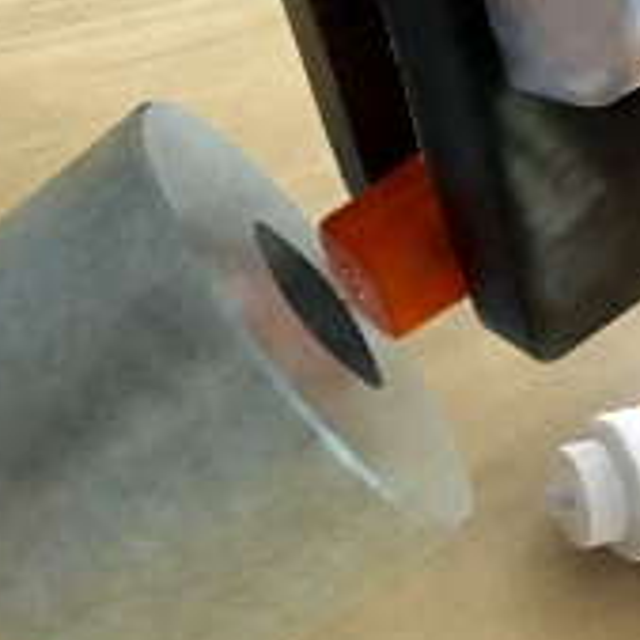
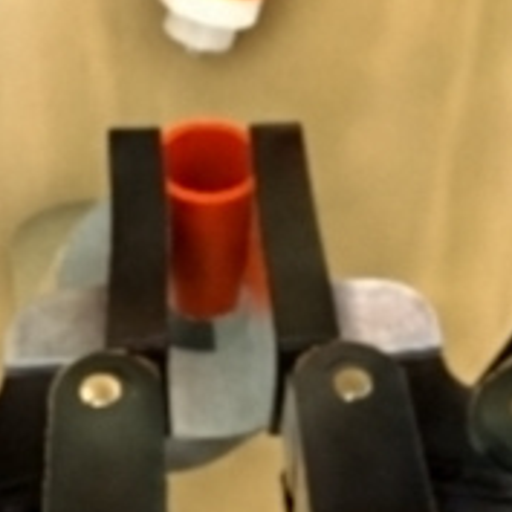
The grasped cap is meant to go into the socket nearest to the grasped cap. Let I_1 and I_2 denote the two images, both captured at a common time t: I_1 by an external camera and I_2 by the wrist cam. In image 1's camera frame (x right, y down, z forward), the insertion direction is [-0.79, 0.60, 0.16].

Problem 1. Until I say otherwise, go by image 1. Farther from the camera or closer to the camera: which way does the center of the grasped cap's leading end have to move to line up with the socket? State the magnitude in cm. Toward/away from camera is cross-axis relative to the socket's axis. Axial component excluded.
0.03 cm closer

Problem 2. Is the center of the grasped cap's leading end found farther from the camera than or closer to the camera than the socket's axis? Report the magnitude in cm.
0.03 cm farther

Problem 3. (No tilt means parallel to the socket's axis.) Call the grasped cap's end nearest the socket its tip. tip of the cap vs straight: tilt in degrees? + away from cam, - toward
-24°

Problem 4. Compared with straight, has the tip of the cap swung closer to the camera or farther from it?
closer
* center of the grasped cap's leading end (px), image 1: (354, 284)
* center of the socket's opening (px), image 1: (319, 303)
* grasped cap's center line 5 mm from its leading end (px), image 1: (404, 251)
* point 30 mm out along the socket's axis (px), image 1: (629, 68)
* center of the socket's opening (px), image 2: (198, 302)
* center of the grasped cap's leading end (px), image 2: (205, 292)
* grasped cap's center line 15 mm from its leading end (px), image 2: (206, 223)
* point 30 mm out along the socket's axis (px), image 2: (268, 226)
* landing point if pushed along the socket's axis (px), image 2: (198, 299)
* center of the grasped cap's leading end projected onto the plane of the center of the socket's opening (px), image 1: (323, 307)
